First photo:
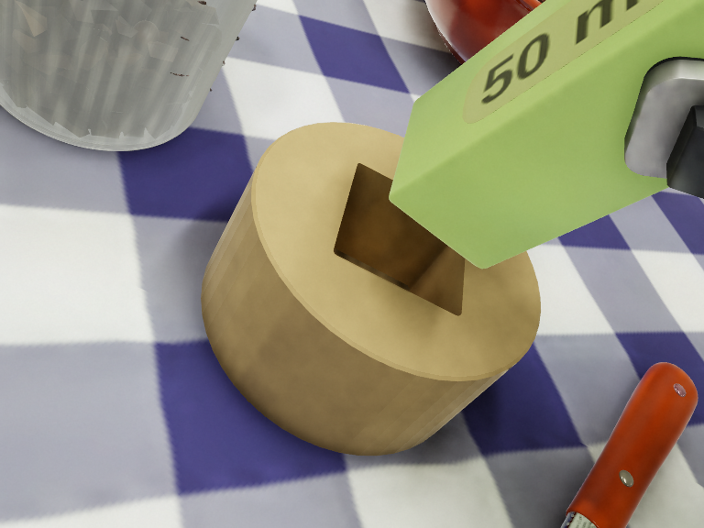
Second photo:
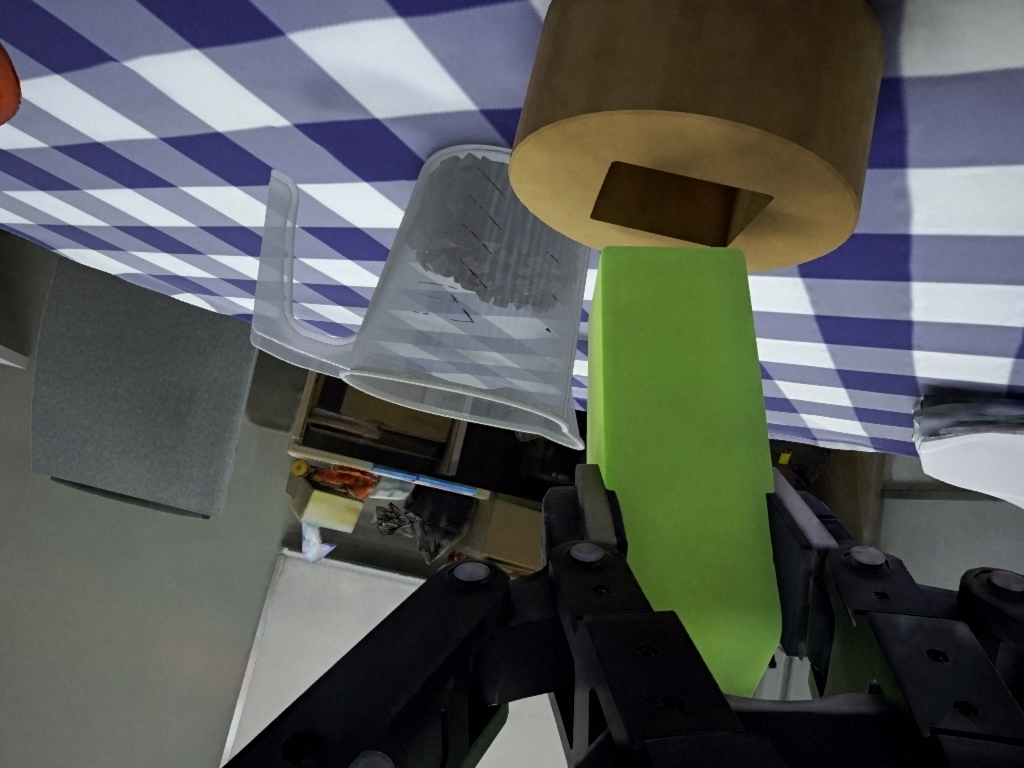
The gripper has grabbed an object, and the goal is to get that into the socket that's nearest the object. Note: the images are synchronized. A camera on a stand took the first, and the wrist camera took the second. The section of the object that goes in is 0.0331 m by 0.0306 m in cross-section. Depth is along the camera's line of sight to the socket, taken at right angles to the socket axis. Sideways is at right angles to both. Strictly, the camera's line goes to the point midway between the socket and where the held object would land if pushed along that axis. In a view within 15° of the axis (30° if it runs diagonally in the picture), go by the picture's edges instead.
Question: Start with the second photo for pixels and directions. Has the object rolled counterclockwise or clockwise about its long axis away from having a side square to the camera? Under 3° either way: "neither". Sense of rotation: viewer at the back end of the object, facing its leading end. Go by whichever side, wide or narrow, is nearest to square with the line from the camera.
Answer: clockwise
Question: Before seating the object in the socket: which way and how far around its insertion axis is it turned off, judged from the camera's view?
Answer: counterclockwise 3°
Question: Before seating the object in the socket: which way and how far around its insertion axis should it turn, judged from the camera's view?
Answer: clockwise 3°
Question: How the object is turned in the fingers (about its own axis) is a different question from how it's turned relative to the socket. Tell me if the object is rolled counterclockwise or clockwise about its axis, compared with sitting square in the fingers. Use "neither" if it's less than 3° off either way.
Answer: neither
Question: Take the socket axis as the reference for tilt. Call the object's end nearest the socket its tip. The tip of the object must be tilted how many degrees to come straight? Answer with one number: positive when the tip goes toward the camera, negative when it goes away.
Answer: +13°
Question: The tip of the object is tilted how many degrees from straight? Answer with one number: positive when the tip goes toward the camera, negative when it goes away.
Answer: -13°
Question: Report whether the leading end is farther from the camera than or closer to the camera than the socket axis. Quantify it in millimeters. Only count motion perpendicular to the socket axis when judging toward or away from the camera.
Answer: farther, 1 mm
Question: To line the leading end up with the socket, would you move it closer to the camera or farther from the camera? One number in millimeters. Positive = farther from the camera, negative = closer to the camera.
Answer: -1
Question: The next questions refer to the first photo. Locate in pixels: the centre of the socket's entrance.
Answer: (406, 235)
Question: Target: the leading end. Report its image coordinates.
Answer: (441, 188)
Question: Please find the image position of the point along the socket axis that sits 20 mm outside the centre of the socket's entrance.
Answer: (448, 182)
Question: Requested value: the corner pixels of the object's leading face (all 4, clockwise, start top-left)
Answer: (408, 108), (491, 175), (476, 271), (383, 204)
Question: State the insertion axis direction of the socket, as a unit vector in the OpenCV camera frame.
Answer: [-0.44, 0.60, 0.67]
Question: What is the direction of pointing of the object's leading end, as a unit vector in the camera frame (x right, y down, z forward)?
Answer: [-0.61, 0.33, 0.72]
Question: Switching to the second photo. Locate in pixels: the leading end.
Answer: (661, 277)
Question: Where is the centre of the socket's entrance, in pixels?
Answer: (674, 208)
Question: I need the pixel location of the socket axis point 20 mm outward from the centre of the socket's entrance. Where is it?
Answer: (658, 285)
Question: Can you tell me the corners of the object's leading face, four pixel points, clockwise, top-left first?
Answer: (603, 240), (741, 243), (710, 310), (590, 307)
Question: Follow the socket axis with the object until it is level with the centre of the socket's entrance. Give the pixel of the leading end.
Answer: (675, 209)
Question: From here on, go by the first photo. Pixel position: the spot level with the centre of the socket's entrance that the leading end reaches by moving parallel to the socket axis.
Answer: (405, 235)
